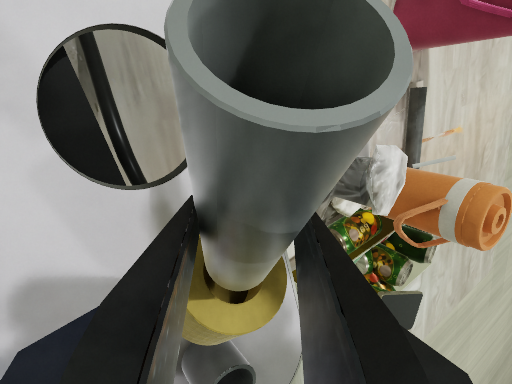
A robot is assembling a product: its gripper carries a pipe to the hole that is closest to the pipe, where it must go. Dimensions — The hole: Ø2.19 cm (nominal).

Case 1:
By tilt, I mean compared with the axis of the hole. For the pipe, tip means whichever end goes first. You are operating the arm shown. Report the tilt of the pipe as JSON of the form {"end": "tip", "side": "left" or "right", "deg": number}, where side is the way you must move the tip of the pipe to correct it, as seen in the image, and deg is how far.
{"end": "tip", "side": "left", "deg": 13}
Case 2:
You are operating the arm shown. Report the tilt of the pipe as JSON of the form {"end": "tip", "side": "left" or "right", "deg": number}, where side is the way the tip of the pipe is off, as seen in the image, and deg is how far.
{"end": "tip", "side": "right", "deg": 13}
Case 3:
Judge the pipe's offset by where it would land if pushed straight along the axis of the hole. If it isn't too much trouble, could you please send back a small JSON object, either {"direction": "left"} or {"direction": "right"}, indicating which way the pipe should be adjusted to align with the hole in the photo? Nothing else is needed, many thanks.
{"direction": "right"}
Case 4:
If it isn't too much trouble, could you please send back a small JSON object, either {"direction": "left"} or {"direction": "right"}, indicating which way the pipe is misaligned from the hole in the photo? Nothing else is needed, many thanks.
{"direction": "left"}
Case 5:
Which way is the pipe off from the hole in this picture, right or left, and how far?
Left, 2 mm
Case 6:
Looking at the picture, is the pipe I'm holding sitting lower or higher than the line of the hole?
higher
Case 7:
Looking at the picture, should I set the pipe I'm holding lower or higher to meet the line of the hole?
lower
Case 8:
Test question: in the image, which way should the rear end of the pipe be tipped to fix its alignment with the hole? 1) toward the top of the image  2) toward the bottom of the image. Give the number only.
1
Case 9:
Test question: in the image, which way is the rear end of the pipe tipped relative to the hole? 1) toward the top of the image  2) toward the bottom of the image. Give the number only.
2
